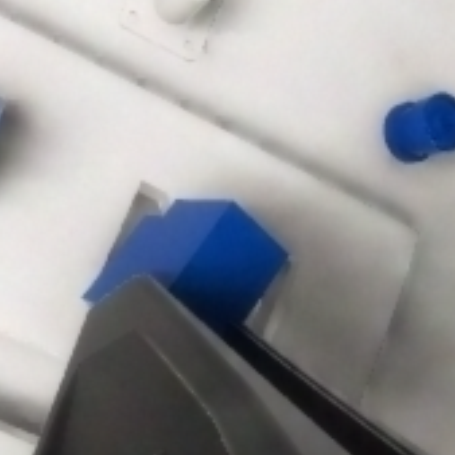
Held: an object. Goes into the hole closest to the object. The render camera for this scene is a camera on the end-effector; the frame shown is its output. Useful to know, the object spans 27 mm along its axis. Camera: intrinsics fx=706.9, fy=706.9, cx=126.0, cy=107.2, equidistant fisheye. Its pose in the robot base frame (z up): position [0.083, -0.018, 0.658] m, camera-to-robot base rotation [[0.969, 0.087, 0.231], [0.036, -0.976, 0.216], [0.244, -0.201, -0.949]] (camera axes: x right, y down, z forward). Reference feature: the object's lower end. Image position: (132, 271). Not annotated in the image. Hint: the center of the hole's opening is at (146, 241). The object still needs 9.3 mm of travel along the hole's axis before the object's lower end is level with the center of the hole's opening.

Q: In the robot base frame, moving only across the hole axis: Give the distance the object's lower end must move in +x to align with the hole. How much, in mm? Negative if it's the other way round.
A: 5
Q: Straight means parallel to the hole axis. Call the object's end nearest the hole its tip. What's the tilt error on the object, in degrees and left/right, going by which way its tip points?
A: 9° left
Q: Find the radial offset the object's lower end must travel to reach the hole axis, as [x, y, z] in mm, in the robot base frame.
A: [4.7, 5.3, 0.0]
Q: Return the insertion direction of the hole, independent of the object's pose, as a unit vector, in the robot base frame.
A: [0.00, 0.00, -1.00]
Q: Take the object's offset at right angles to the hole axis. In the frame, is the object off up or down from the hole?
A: down
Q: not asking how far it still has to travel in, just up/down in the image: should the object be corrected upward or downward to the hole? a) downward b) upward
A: b
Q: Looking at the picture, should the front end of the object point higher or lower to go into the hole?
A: lower
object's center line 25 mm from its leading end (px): (210, 291)
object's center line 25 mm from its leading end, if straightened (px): (182, 275)
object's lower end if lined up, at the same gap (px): (161, 239)
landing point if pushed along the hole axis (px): (118, 270)
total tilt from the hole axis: 10°
